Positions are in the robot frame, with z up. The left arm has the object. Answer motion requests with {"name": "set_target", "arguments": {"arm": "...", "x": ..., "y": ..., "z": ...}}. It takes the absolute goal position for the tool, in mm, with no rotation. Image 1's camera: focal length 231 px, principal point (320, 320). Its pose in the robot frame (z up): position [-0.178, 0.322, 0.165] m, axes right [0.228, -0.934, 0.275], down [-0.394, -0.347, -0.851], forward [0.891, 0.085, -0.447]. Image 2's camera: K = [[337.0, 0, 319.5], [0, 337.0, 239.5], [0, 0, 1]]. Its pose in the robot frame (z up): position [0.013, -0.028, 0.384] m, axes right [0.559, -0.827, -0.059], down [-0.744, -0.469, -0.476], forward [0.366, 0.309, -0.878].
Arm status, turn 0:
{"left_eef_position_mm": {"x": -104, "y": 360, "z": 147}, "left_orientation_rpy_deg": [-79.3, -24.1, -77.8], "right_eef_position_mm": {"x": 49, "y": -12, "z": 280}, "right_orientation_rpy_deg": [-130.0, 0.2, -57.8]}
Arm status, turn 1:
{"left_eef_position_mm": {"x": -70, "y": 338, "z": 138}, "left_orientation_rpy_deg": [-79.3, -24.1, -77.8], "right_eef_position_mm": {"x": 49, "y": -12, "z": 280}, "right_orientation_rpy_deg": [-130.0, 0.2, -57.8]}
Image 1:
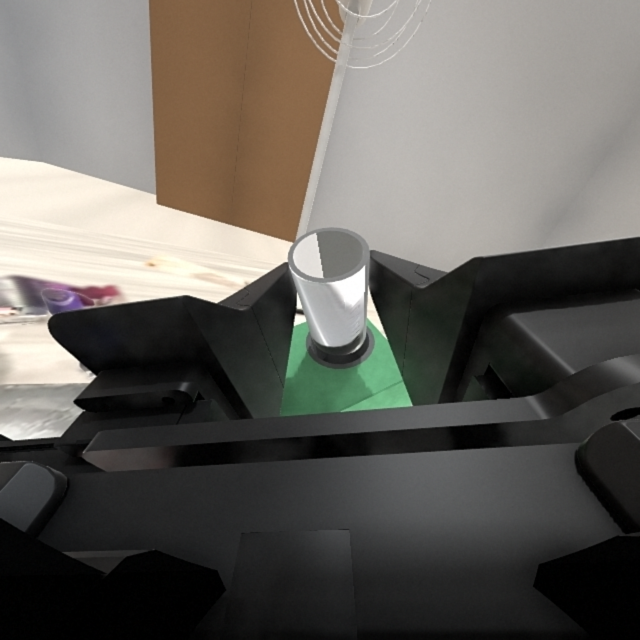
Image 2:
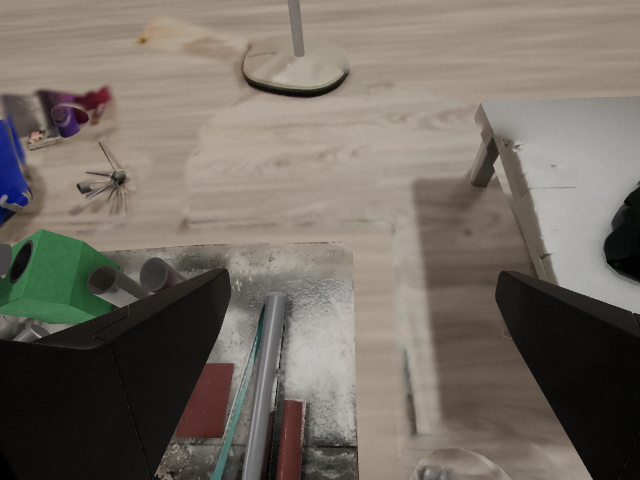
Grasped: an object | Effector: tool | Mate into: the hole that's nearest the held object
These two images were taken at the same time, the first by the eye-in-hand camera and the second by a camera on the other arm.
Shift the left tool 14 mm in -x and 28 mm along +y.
{"name": "set_target", "arguments": {"arm": "left", "x": -84, "y": 366, "z": 138}}
